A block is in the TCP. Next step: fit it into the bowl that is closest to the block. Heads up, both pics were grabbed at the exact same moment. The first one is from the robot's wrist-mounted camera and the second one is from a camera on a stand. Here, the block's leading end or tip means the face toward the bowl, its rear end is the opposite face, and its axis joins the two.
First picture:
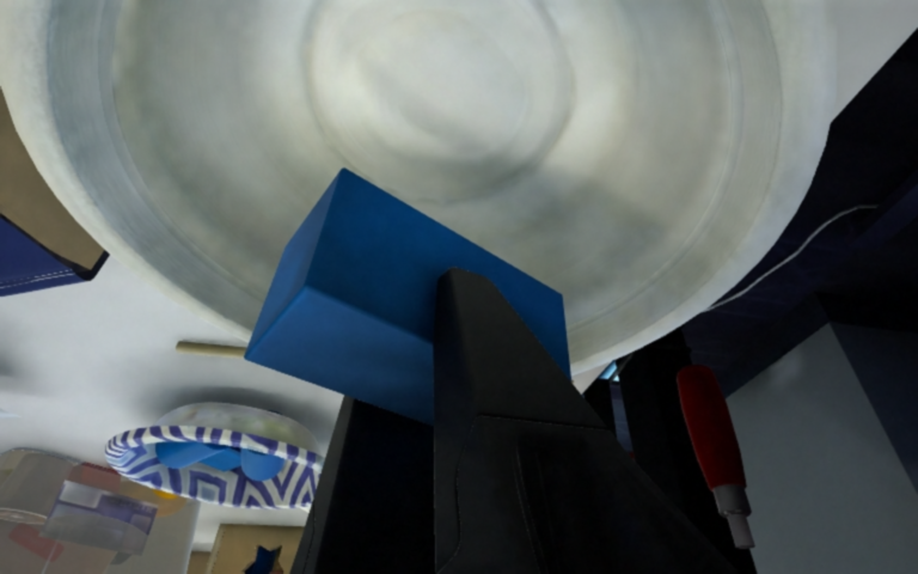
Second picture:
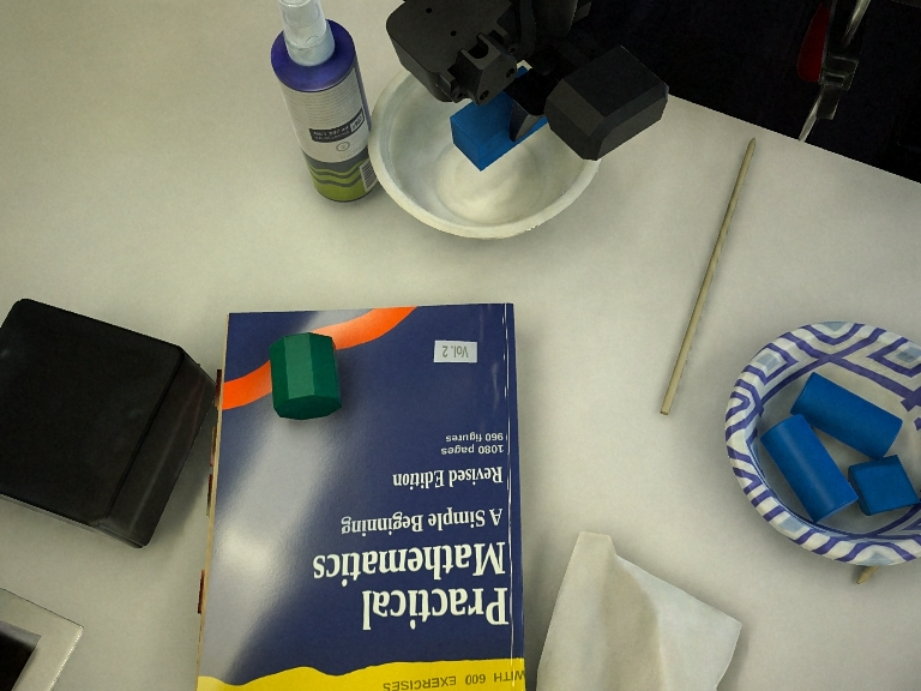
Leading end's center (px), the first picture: (429, 271)
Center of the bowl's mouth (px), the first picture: (421, 229)
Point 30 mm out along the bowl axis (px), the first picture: (408, 345)
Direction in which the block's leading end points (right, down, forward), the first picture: [0.05, -0.77, 0.63]
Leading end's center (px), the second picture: (502, 131)
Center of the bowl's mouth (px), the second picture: (485, 132)
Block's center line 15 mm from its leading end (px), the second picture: (501, 118)
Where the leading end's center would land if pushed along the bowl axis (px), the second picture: (502, 133)
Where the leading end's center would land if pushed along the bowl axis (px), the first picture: (430, 262)
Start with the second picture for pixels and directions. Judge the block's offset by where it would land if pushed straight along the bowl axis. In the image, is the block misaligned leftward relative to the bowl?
No
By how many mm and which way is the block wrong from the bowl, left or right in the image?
11.2 mm right
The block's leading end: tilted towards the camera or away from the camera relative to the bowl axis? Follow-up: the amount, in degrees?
1 degree away
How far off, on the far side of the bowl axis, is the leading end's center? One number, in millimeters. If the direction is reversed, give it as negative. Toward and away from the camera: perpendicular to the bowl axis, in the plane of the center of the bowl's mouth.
-1.7
